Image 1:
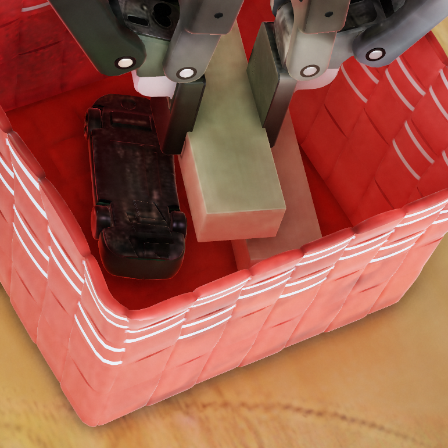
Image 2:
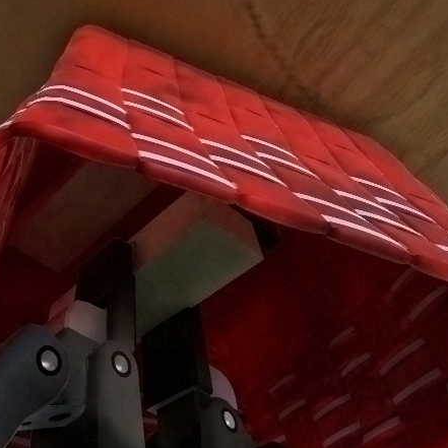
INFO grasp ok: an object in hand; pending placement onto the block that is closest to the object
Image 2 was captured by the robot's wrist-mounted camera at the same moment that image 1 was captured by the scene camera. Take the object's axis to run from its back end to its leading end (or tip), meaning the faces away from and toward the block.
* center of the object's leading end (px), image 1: (211, 136)
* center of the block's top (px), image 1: (264, 158)
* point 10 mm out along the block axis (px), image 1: (271, 140)
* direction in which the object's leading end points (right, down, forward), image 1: [-0.26, 0.52, 0.81]
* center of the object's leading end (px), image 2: (142, 267)
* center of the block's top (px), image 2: (90, 205)
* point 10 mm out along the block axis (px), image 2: (87, 223)
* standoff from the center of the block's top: 18.2 mm
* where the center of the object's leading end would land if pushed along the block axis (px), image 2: (142, 229)
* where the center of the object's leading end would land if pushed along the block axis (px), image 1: (200, 170)

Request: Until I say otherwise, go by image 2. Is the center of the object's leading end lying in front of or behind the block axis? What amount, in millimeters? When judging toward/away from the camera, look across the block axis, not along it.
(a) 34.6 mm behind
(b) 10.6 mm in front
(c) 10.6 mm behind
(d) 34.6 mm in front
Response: c

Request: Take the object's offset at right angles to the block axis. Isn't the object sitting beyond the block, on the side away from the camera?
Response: Yes

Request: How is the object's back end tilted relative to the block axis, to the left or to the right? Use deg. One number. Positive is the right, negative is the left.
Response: 0

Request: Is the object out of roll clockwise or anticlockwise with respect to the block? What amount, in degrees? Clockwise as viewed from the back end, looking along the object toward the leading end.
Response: anticlockwise, 1 degree

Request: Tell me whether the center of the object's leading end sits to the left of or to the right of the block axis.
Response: right

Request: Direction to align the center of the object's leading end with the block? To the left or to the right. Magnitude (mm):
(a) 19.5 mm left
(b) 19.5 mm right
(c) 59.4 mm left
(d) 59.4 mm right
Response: a

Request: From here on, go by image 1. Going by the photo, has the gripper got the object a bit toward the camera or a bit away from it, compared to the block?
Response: A bit toward the camera, 13.0 mm.

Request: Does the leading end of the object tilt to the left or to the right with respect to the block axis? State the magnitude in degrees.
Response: right, 1 degree
